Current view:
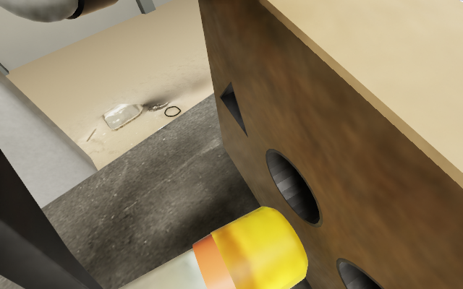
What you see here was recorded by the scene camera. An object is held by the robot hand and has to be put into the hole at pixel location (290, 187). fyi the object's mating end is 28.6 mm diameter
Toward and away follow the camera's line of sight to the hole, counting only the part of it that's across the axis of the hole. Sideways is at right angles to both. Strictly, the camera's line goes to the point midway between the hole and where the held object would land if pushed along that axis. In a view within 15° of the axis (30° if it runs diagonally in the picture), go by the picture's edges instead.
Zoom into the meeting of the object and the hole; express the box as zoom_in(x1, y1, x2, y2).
zoom_in(140, 39, 390, 289)
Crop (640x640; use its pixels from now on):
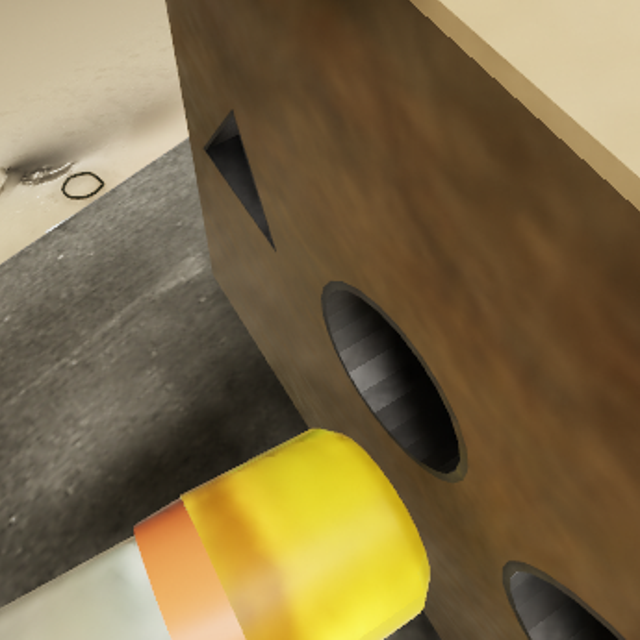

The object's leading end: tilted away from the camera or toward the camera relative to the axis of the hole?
Away

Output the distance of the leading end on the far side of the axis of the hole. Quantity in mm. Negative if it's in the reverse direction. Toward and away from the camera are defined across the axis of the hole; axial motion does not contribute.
11.6

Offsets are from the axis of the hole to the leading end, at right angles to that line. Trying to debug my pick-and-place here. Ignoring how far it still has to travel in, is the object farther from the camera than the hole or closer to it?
Farther

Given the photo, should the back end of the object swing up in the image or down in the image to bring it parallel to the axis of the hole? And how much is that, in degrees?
2° down

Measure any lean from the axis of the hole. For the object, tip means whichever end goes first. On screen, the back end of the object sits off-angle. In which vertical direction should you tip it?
Down
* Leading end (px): (375, 505)
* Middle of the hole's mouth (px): (384, 379)
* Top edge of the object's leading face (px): (329, 427)
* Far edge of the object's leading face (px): (353, 512)
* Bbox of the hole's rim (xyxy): [326, 289, 460, 473]
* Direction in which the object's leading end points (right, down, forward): [0.89, -0.39, 0.26]
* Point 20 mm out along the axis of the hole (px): (266, 451)
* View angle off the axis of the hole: 72°
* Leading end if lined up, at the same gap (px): (333, 410)
